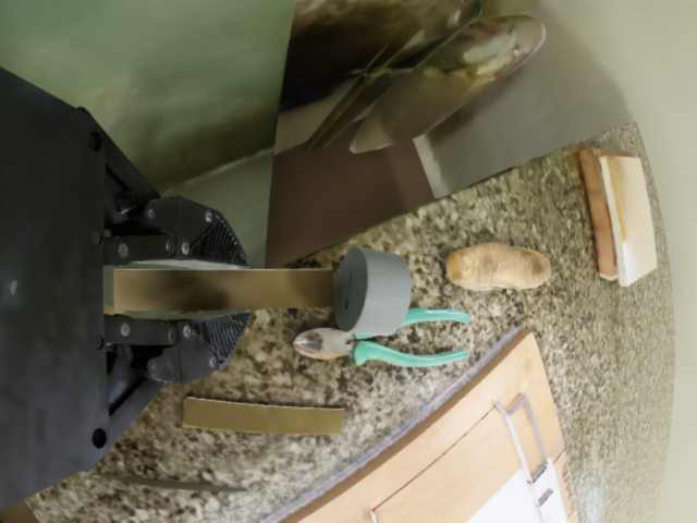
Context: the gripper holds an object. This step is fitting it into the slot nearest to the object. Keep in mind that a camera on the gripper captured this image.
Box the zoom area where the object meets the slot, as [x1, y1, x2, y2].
[190, 200, 370, 380]
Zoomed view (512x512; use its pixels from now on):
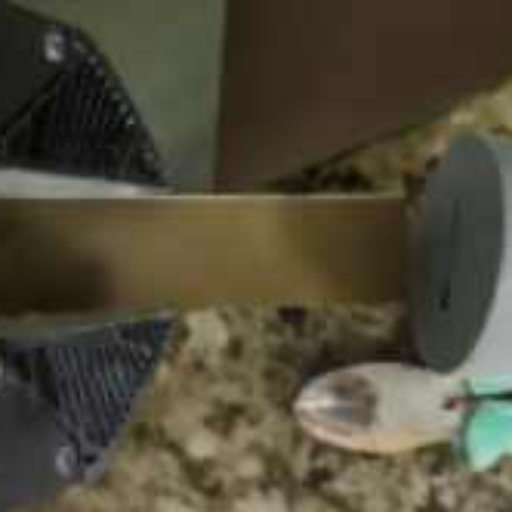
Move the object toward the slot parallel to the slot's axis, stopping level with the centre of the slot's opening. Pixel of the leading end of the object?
[430, 251]
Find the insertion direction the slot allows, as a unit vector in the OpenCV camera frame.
[0.92, 0.16, 0.36]
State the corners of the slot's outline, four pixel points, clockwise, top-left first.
[456, 195], [460, 195], [446, 311], [441, 311]
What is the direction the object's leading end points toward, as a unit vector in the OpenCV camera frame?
[0.93, 0.00, 0.37]
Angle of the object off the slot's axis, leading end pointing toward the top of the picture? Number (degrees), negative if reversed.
9.1
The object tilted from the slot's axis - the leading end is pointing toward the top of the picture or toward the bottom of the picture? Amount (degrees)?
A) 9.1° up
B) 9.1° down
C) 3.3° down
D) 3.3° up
A
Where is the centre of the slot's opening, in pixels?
[451, 252]
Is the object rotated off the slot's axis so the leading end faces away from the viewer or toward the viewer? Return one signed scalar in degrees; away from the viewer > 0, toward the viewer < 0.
0.2
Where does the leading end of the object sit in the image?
[407, 247]
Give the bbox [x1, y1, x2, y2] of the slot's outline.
[441, 195, 460, 311]
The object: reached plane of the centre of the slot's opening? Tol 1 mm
no
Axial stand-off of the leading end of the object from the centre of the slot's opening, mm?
5.5 mm
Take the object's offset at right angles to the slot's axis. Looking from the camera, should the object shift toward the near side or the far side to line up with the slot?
Near side
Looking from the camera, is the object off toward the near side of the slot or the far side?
Far side
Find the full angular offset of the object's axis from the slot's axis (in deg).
9.1
